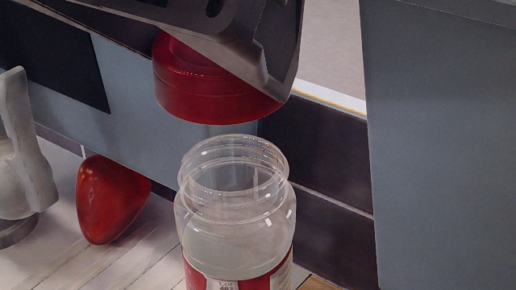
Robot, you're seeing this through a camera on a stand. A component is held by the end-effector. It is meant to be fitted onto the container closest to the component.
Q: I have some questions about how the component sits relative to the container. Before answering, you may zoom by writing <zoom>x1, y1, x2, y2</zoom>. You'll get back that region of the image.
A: <zoom>60, 20, 310, 270</zoom>
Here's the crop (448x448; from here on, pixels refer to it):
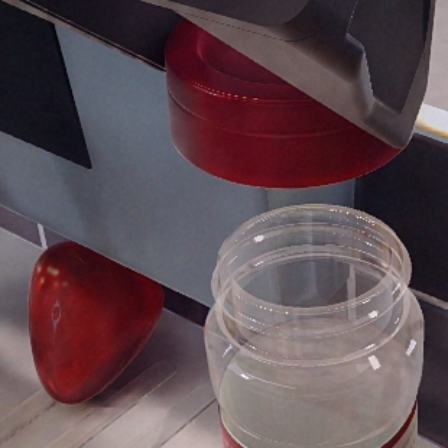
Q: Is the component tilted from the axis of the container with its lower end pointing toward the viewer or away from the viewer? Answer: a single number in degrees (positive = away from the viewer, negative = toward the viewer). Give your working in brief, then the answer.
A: If it were straight, the component would be seen about 60° from end-on
It's seen about 60° from end-on
Its rear end leans 60 - 60 = 0°
Final answer: 0
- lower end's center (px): (292, 122)
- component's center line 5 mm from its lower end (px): (291, 98)
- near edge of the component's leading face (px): (296, 190)
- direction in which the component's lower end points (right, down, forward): [0.01, 0.82, 0.57]
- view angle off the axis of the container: 54°
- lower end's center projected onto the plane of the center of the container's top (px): (300, 255)
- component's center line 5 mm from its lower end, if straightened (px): (291, 98)
